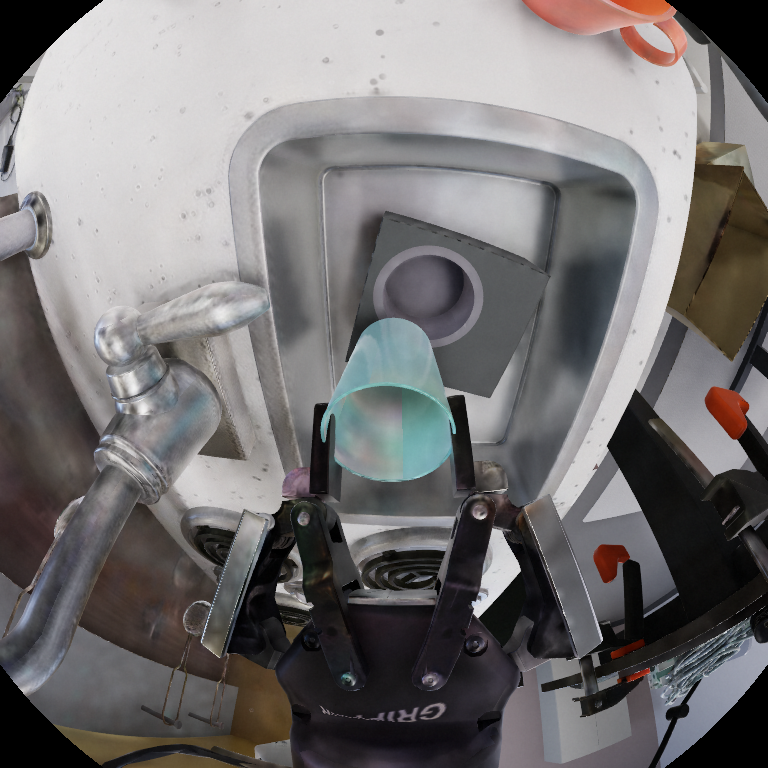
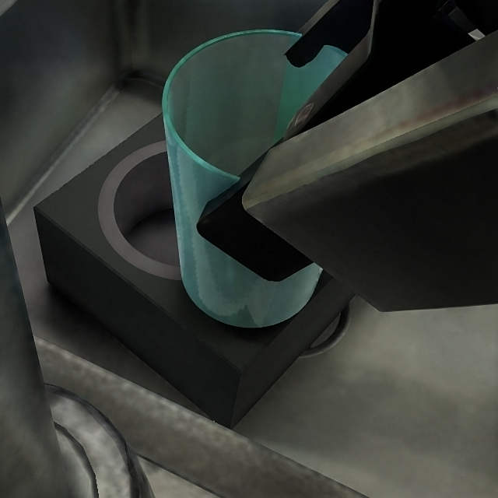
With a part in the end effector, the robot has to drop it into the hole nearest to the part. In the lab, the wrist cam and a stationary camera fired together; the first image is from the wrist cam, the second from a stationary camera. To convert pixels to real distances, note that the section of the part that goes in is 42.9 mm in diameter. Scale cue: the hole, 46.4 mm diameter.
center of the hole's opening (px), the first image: (428, 299)
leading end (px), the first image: (394, 351)
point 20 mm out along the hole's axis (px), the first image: (432, 314)
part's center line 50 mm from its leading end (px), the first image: (391, 410)
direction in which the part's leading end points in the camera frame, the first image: [0.05, -0.55, 0.84]
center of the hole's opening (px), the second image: (190, 204)
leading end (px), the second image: (249, 270)
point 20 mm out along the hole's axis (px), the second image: (193, 161)
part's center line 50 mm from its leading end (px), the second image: (265, 149)
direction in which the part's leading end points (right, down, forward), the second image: [-0.08, 0.58, 0.81]
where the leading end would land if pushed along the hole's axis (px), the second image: (247, 281)
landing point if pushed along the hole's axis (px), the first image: (394, 346)
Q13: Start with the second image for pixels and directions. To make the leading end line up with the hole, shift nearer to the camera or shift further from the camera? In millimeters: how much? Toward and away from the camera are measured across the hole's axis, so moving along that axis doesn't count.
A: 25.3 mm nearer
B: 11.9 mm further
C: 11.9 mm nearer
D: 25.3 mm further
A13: D
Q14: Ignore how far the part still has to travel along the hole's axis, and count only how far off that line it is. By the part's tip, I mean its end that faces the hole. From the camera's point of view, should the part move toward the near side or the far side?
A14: Toward the far side.
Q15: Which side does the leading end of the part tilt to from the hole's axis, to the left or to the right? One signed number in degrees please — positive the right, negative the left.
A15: 1
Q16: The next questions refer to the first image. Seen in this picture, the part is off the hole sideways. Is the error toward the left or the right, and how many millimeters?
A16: Toward the left, 19.7 mm
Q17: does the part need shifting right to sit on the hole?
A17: yes
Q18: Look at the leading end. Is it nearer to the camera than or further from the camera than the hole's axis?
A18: further
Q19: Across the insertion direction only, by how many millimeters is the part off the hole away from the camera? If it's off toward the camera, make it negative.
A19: +25.0 mm
